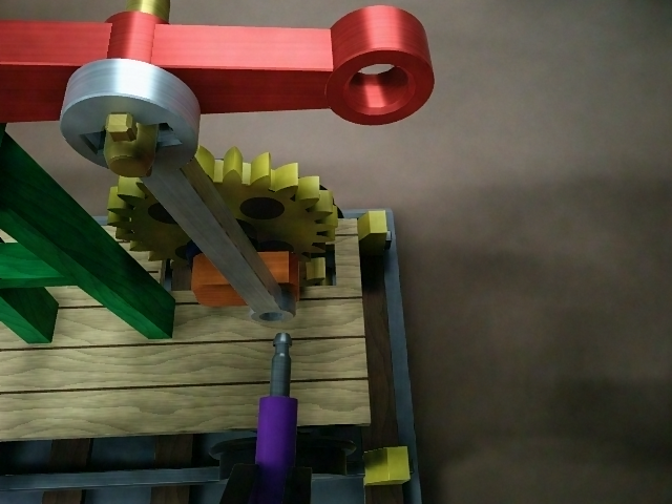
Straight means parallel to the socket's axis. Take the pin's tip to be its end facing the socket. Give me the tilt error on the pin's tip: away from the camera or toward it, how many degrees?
Toward the camera, 2°
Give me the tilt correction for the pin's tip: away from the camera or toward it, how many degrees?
Away from the camera, 2°
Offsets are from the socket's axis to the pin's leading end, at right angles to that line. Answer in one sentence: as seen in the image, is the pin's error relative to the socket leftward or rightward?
Its error is rightward.
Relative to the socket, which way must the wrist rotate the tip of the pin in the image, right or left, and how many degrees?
Left, 4 degrees
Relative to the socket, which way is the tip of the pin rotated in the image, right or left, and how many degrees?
Right, 4 degrees
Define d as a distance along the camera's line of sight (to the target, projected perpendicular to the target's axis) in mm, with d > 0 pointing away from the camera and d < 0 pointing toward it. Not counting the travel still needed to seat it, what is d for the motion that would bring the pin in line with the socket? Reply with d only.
1.7
